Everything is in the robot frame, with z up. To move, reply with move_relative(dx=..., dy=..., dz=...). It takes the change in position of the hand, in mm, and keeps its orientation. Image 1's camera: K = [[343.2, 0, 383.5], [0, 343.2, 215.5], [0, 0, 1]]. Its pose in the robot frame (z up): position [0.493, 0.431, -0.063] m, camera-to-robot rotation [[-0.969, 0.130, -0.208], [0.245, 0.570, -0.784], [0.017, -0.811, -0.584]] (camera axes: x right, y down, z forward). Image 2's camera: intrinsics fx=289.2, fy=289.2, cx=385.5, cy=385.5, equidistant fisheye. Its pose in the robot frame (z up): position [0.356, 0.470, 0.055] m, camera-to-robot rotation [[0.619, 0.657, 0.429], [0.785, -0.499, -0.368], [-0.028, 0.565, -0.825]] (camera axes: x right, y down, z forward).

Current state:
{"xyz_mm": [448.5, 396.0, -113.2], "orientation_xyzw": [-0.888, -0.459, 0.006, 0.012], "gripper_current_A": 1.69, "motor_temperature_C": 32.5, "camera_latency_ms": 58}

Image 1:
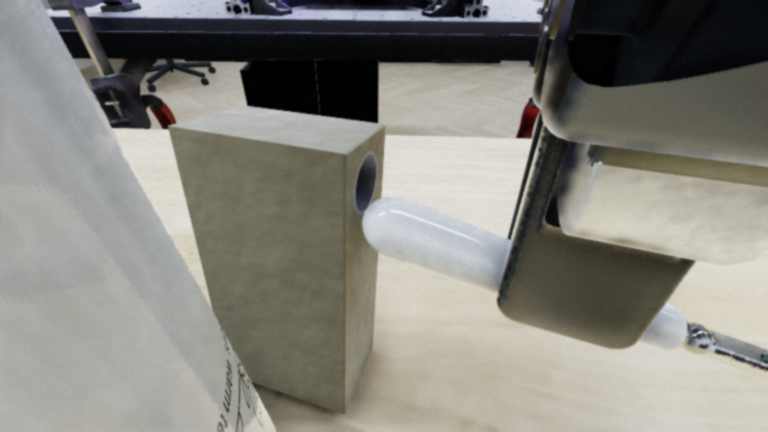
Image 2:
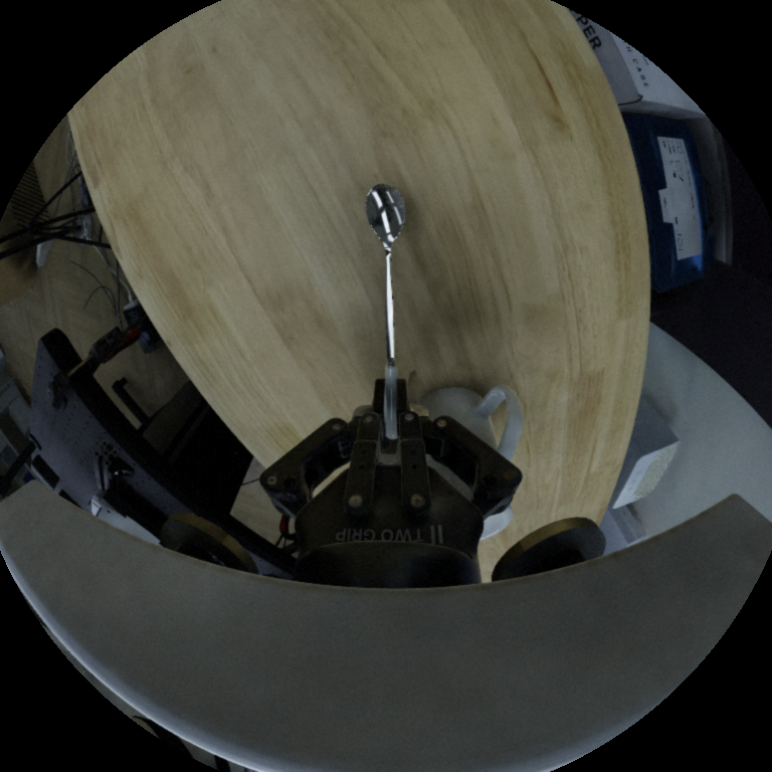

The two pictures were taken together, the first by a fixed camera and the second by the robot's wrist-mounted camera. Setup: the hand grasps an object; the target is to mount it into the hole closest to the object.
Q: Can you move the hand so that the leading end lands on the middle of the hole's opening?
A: move_relative(dx=-2.3, dy=-9.1, dz=2.4)
